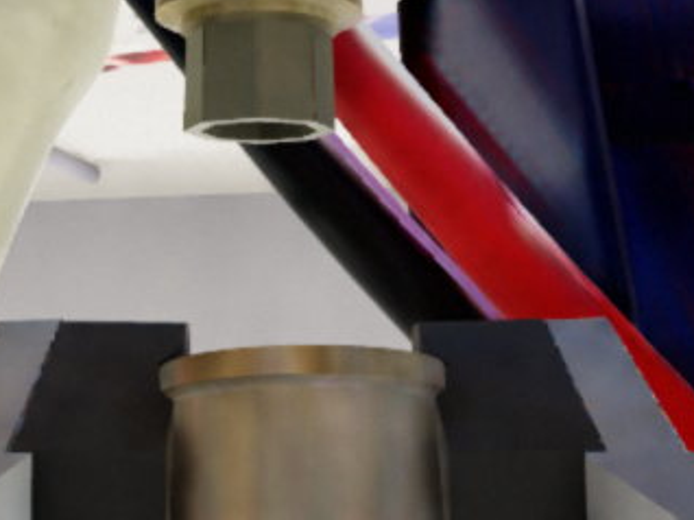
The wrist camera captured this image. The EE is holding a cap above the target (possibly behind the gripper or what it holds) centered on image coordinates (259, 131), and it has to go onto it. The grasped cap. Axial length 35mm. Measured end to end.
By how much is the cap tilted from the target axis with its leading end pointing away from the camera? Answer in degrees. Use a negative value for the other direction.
9
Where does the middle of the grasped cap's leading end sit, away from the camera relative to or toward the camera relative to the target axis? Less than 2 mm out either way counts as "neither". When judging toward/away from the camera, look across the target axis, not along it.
toward
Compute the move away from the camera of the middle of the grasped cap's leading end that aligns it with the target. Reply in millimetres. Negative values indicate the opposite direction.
14.3
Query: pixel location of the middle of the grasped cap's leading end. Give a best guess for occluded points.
(301, 370)
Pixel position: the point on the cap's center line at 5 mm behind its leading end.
(303, 460)
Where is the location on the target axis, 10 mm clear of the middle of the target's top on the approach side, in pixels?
(259, 258)
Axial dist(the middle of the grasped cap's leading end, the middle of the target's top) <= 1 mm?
no
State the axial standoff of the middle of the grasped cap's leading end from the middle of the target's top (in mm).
17.5 mm
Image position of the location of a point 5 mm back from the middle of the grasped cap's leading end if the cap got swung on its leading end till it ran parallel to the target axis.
(303, 460)
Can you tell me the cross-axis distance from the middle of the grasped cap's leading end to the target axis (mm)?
14.6 mm
